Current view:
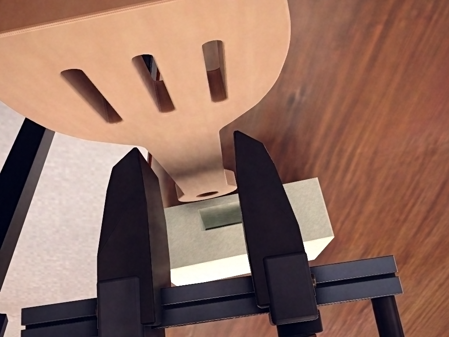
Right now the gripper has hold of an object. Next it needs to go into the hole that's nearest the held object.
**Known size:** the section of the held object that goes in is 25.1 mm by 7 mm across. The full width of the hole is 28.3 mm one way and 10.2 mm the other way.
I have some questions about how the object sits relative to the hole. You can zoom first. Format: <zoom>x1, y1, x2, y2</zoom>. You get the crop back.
<zoom>80, 70, 310, 300</zoom>
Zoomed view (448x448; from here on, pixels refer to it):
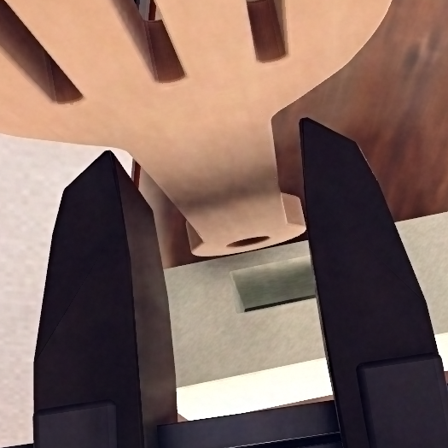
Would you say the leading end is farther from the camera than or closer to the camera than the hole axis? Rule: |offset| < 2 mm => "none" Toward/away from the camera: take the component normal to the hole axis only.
farther
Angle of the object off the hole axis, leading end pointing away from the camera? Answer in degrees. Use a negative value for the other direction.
9
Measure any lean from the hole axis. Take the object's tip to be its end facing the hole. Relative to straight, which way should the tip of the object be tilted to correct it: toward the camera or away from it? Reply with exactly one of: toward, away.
toward
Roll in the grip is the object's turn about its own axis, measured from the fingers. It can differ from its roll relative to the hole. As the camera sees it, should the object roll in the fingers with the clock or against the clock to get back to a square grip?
with the clock
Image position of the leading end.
[250, 235]
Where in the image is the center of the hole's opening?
[292, 280]
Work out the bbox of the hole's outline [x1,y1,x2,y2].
[228, 247, 357, 314]
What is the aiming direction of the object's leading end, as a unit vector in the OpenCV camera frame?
[0.03, 0.20, 0.98]
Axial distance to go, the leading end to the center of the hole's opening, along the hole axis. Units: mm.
Unclear when looking along the axis: about 0 to 18 mm. A side view would help.
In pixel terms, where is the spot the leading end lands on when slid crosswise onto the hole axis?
[291, 274]
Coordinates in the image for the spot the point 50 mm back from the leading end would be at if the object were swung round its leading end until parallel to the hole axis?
[226, 150]
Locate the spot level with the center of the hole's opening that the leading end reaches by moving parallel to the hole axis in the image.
[252, 242]
